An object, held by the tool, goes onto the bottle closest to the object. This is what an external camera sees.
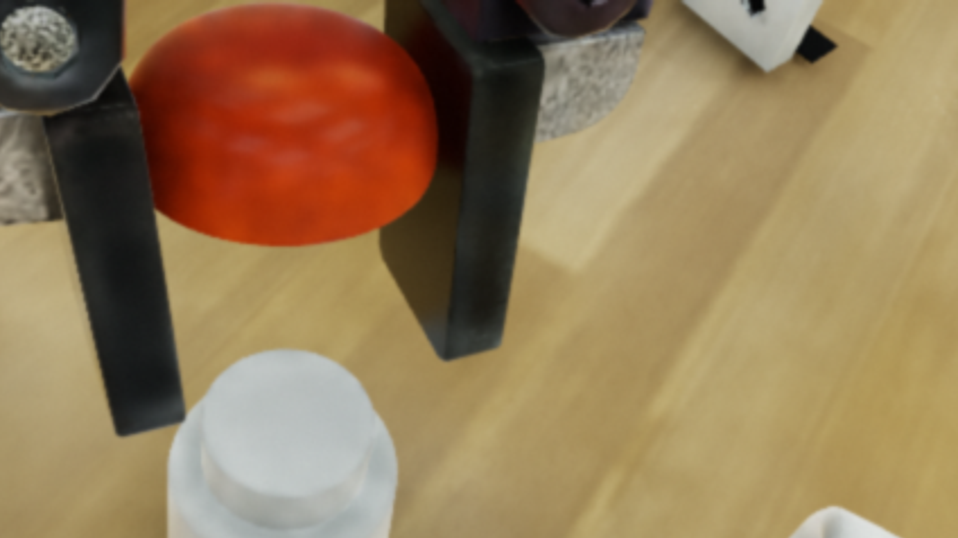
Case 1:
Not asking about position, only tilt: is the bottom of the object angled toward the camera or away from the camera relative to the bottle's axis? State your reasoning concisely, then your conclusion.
If it were straight, the object would be seen about 45° from end-on
It's seen about 57° from end-on
Its top leans 57 - 45 = 12° away from the camera, so its bottom points toward the camera
Final answer: Toward

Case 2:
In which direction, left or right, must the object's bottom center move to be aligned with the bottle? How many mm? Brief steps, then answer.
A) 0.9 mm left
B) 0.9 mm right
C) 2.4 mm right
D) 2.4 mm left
Bottom at (284, 155), bottle at (289, 417)
Gap along the axis ≈ 39.5 mm
Pushed straight on, it lands at (273, 377)
Its miss has a component of 18.8 px left
Scale that way ≈ 7.95 px/mm
Offset = 18.8 / 7.95 = 2.4 mm
Final answer: C

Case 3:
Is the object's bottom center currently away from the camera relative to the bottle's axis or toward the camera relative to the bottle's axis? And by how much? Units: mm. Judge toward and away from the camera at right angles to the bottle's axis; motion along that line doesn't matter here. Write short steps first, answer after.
Bottom at (284, 155), bottle at (289, 417)
Gap along the axis ≈ 39.5 mm
Pushed straight on, it lands at (273, 377)
Its miss has a component of 39.4 px away from the camera
Scale that way ≈ 6.61 px/mm
Offset = 39.4 / 6.61 = 6.0 mm
Final answer: 6.0 mm away

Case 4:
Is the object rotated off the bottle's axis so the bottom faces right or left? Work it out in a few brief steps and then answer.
Bottom at (284, 155)
10 mm back along its center line: (280, 61)
If it were straight, that would be at (288, 75)
The difference has a component of 9.4 px left
At about 11.26 px/mm, that's 9.4 / 11.26 = 0.8 mm
Its top leans asin(0.8 / 10) = 5° that way, so its bottom points right
Final answer: Right

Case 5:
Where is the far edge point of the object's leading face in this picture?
(292, 78)

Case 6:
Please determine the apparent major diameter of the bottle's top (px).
174

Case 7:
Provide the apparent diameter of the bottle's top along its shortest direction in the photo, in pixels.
146

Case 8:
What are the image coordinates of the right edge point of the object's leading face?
(435, 161)

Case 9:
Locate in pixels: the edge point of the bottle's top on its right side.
(377, 422)

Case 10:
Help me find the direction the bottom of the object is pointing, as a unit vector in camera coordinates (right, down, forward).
[-0.09, 0.69, 0.72]

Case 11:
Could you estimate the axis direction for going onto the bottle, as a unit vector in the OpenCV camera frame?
[-0.19, 0.53, 0.83]
